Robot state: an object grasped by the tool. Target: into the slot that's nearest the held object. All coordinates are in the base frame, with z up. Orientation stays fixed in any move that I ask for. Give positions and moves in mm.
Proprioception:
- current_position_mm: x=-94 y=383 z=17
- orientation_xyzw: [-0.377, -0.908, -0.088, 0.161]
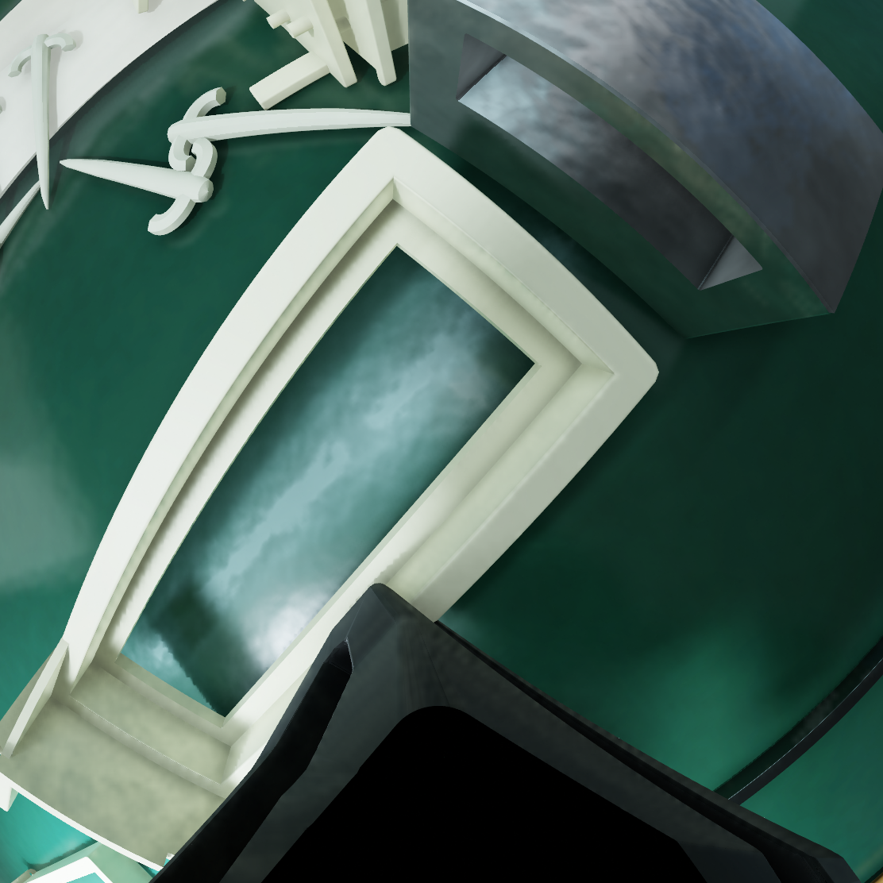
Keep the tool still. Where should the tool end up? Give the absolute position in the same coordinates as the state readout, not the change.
x=-94 y=383 z=17
